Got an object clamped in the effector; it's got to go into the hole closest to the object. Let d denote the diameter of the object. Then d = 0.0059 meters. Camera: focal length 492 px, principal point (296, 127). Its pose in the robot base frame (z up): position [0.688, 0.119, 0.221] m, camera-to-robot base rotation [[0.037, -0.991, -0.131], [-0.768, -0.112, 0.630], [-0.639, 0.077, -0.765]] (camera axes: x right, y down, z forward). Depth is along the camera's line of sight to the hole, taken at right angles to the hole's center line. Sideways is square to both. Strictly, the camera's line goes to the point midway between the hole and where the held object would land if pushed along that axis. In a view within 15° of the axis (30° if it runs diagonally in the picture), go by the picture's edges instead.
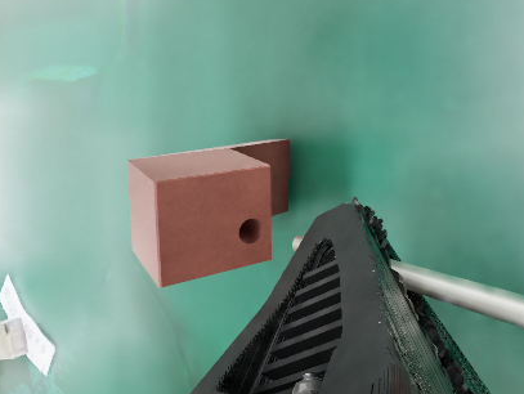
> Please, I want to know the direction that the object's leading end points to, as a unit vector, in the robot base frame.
[-0.17, 0.94, -0.30]
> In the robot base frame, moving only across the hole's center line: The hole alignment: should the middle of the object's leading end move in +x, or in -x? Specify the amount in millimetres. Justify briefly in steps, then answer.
Move down in the image ≈ 5.3 mm, along [-0.80, 0.19, 0.57]
Move away from the camera ≈ -10.0 mm, along [-0.60, -0.26, -0.76]
x: 5.3 × -0.8 + -10.0 × -0.6 = 1.8 mm
Answer: +x, 1.8 mm
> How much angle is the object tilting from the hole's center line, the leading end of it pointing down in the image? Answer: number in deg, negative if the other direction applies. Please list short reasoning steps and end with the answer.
Leading end at (299, 243)
50 mm back along its center line: (409, 277)
If it were straight, that would be at (406, 311)
The difference has a component of 30.0 px up in the image
At about 4.17 px/mm, that's 30.0 / 4.17 = 7.2 mm
Its rear end leans asin(7.2 / 50) = 8° that way, so its leading end points down in the image
Answer: 8
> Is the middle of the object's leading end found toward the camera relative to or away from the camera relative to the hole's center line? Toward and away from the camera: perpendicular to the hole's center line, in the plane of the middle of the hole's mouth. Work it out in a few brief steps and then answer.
Leading end at (299, 243), hole at (250, 231)
Gap along the axis ≈ 13.3 mm
Pushed straight in, it lands at (279, 231)
Its miss has a component of 24.0 px away from the camera
Scale that way ≈ 2.4 px/mm
Offset = 24.0 / 2.4 = 10.0 mm
Answer: Away
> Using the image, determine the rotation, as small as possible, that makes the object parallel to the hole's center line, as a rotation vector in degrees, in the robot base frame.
[-1, -3, -9]
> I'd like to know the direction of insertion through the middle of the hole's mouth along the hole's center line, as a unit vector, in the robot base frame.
[0.00, 0.95, -0.32]
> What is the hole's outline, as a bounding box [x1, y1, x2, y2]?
[238, 218, 262, 243]
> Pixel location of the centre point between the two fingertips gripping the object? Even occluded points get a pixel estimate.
(344, 216)
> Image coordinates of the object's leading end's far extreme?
(305, 248)
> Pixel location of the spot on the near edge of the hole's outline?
(241, 225)
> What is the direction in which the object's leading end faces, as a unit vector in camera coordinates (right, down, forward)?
[-0.53, 0.04, 0.85]
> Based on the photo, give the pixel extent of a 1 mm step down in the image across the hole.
3.0
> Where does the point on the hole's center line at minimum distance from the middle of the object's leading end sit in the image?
(269, 244)
